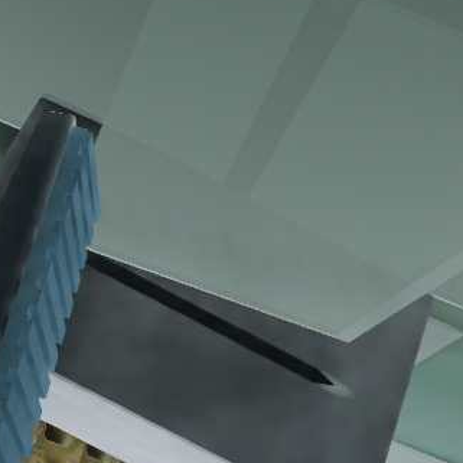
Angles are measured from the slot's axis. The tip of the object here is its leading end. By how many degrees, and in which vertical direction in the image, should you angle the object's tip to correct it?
2° up

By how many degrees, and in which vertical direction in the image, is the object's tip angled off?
2° down

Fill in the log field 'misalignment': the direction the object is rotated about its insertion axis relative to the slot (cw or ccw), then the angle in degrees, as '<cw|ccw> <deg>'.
ccw 9

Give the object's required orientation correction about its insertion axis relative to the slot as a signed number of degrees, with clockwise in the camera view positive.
9°

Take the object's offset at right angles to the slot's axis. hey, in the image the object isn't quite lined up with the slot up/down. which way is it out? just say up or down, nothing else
up

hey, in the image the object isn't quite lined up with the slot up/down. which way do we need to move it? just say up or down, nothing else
down

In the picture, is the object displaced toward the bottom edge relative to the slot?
No

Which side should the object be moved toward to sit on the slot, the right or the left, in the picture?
left

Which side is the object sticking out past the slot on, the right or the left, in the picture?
right

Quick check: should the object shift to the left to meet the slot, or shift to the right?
It should shift to the left.
